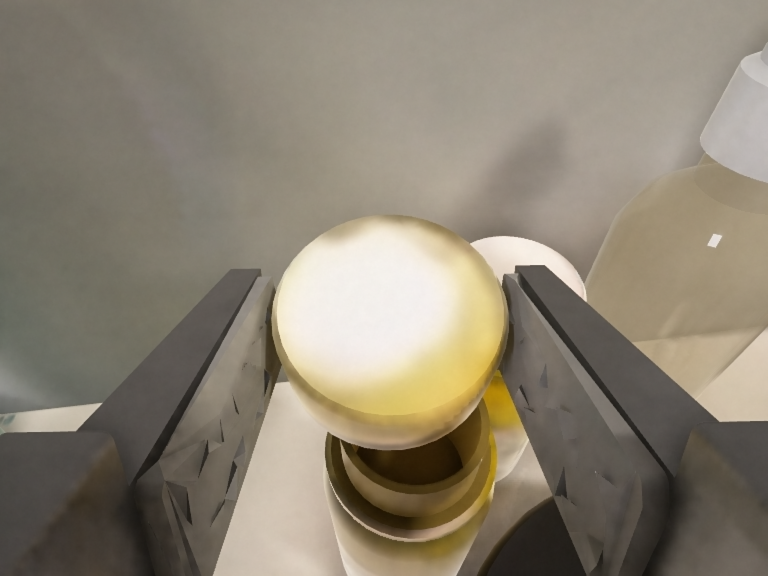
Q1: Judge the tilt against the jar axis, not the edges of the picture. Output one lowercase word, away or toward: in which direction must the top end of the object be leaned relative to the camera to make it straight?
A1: away
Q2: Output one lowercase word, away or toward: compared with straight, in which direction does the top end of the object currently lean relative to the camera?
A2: toward
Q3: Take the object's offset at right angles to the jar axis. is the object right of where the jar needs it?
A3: no
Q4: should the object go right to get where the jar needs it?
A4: yes
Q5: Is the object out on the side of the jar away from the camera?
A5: Yes
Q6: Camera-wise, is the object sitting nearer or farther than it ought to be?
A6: farther
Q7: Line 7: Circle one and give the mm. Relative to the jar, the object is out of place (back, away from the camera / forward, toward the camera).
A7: Back, away from the camera, 4 mm
